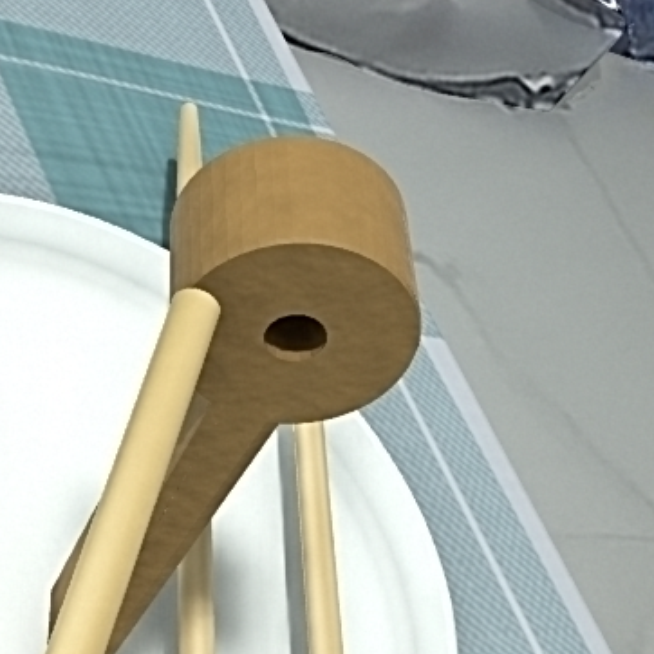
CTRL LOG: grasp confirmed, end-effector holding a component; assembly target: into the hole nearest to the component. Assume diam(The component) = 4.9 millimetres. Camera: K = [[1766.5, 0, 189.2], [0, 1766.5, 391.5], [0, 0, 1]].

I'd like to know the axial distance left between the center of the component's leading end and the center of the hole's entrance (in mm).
9.0
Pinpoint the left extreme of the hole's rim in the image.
(263, 339)
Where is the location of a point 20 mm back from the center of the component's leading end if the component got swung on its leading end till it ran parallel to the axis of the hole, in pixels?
(199, 446)
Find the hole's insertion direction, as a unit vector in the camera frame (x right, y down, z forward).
[0.00, -0.71, 0.71]
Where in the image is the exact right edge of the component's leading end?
(222, 305)
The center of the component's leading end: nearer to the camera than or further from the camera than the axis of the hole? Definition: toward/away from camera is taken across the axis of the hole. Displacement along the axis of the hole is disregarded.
Nearer
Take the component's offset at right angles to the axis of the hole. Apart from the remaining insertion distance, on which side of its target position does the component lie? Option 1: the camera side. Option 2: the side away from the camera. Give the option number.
1
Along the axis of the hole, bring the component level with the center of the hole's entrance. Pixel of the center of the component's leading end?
(197, 242)
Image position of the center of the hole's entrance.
(295, 338)
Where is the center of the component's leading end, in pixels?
(197, 300)
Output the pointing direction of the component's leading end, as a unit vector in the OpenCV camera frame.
[0.27, -0.81, 0.52]
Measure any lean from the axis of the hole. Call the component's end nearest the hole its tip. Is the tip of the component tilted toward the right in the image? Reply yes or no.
yes
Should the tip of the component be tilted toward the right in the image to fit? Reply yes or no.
no
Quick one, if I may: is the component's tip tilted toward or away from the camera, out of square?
Toward
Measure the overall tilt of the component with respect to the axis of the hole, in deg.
20
